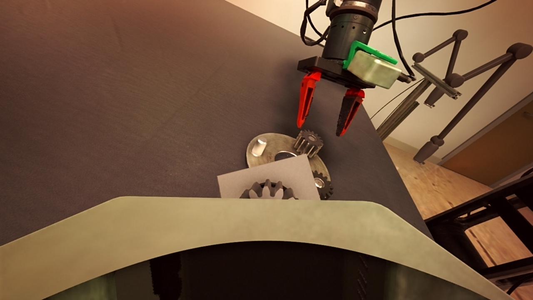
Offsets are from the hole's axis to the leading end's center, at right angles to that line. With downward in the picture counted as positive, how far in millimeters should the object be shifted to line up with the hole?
+2.7 mm

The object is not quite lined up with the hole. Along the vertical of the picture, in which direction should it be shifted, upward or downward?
Downward
